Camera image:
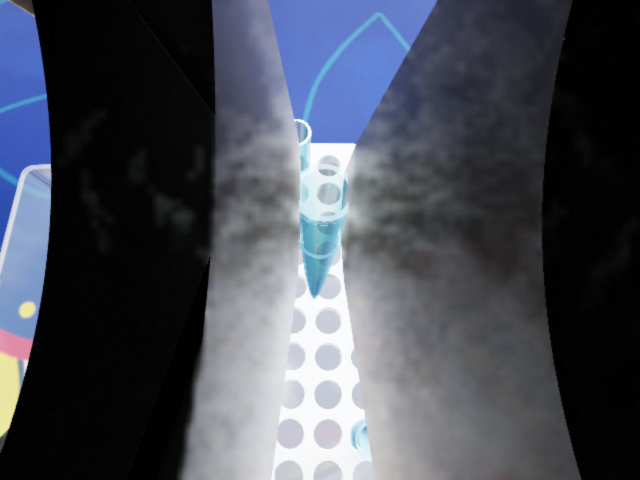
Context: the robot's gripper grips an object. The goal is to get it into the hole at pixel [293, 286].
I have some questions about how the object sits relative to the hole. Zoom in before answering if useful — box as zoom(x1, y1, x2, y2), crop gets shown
zoom(230, 230, 350, 350)
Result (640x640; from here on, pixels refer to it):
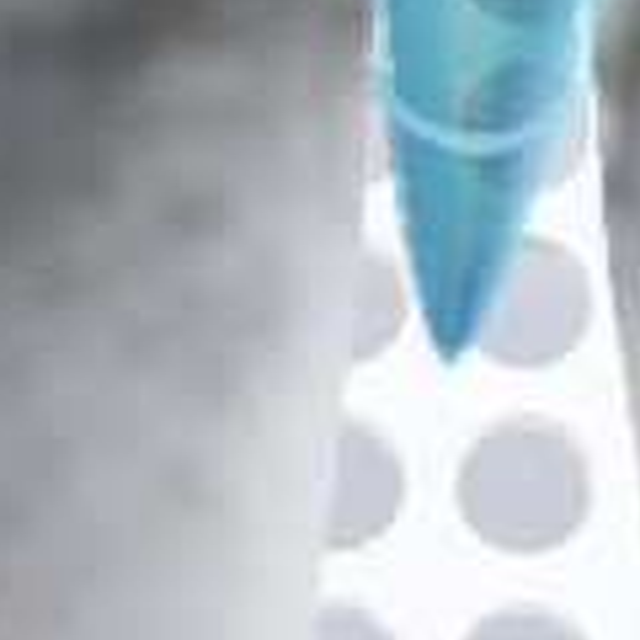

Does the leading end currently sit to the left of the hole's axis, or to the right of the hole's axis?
right

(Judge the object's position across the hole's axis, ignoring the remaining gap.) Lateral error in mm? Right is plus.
6.3 mm

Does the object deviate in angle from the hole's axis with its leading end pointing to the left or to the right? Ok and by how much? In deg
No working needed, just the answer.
left, 1 deg

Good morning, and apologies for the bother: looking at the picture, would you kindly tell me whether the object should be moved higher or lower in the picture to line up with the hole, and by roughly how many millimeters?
Higher, by 4.0 mm

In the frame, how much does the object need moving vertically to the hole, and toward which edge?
4.0 mm, toward the top edge
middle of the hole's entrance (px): (339, 299)
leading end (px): (448, 358)
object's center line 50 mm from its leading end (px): (476, 57)
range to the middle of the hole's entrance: 14.0 cm
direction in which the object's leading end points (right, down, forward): [-0.03, 0.34, 0.94]

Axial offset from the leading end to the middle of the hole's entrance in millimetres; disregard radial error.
Unclear when looking along the axis: roughly 0 to 15 mm. A look from the side would settle it.
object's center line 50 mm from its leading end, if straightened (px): (450, 58)
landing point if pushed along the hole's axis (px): (448, 368)
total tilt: 1 deg
